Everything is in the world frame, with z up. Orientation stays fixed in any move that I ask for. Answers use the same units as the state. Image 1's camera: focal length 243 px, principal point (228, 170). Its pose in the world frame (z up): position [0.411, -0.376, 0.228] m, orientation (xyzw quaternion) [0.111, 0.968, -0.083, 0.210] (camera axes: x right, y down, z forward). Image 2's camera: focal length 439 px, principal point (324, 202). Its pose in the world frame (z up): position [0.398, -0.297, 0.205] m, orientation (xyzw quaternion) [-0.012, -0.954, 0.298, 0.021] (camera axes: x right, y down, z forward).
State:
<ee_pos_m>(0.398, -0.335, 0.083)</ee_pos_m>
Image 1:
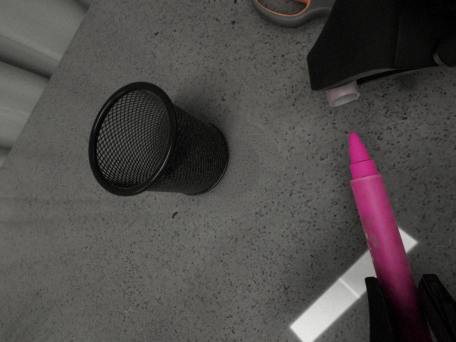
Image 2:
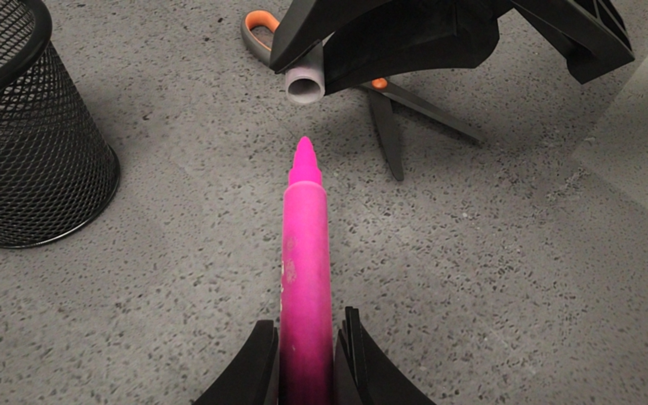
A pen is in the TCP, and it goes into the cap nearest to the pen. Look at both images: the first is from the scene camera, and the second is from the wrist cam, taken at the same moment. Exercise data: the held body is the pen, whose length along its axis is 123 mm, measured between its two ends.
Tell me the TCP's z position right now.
0.083
